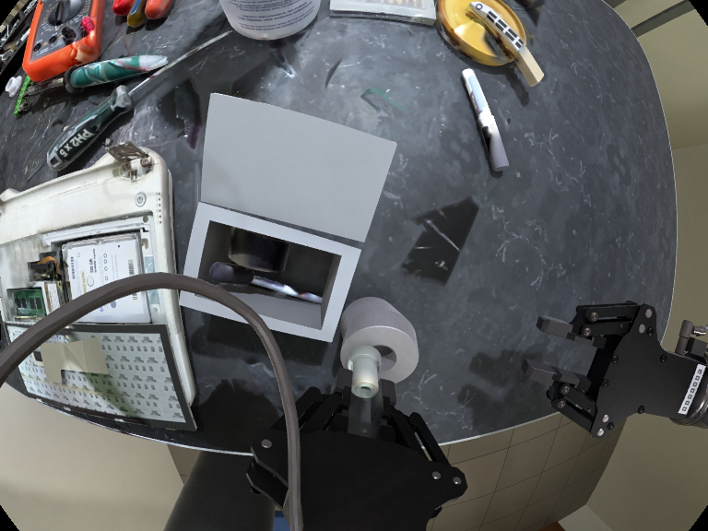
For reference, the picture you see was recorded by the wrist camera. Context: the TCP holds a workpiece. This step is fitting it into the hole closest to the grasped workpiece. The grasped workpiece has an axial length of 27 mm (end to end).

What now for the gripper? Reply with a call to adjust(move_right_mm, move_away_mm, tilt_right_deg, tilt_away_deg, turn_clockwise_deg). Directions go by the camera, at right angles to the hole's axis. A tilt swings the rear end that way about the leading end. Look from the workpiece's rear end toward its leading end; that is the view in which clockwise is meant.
adjust(9.0, 0.8, 1, -1, 0)
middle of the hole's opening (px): (379, 358)
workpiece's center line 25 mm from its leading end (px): (362, 386)
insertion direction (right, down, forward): [0.08, -0.37, 0.93]
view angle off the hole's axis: 40°
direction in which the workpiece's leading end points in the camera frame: [0.10, -0.38, 0.92]
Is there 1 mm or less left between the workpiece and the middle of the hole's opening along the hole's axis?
yes
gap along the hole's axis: 0.3 mm
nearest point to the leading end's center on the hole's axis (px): (379, 359)
